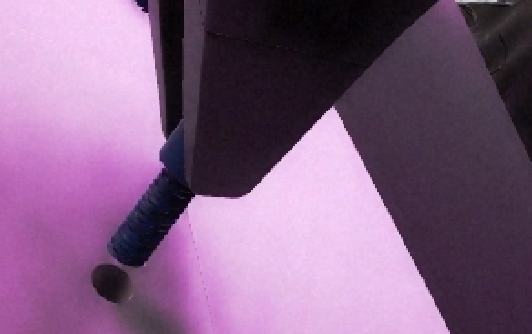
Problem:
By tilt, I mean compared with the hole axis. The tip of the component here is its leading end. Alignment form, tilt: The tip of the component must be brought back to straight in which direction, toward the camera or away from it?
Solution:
The tip must be brought back 13° away from the camera.
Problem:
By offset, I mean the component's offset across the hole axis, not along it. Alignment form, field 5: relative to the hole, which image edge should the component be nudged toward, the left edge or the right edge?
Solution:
Right edge
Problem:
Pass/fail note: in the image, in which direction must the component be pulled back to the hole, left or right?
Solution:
Right
